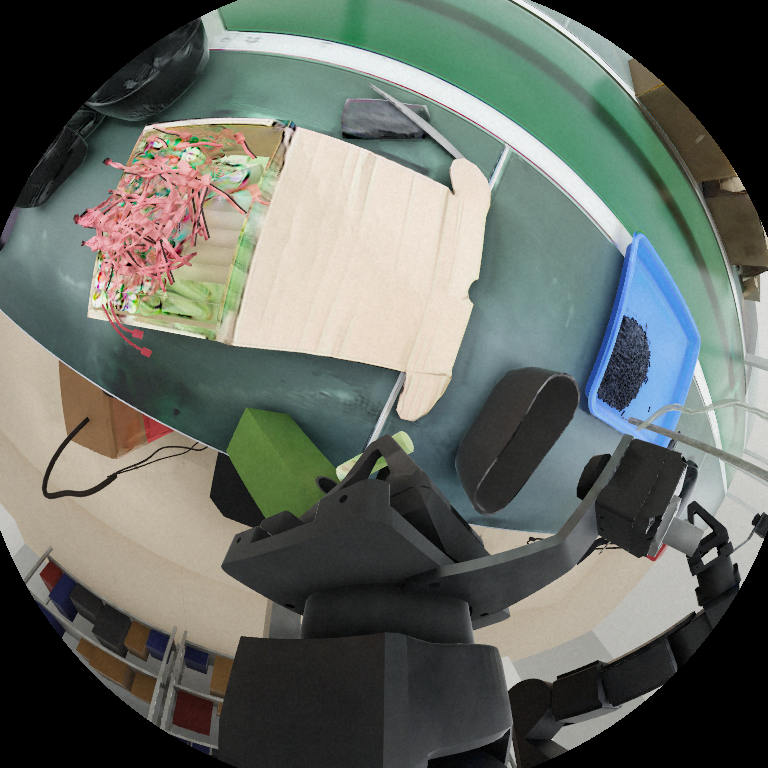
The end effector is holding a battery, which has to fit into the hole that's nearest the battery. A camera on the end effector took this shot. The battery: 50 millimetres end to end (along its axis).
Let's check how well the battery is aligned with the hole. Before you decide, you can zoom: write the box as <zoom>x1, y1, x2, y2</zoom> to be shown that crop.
<zoom>290, 410, 390, 510</zoom>
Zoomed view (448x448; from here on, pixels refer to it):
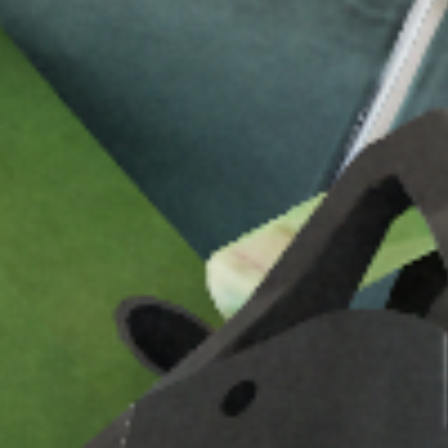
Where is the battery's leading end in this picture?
(233, 297)
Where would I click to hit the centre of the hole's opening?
(178, 344)
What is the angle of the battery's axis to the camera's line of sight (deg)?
60°
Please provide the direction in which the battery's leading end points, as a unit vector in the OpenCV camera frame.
[-0.82, 0.53, 0.22]
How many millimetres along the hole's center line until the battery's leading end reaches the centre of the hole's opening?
9.6 mm
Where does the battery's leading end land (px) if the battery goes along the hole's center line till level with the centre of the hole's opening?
(201, 344)
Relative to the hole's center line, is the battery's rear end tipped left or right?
right
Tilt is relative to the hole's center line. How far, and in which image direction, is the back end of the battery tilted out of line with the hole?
24° to the right
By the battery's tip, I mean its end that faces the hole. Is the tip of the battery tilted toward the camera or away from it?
away
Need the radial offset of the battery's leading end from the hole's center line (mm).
4.6 mm
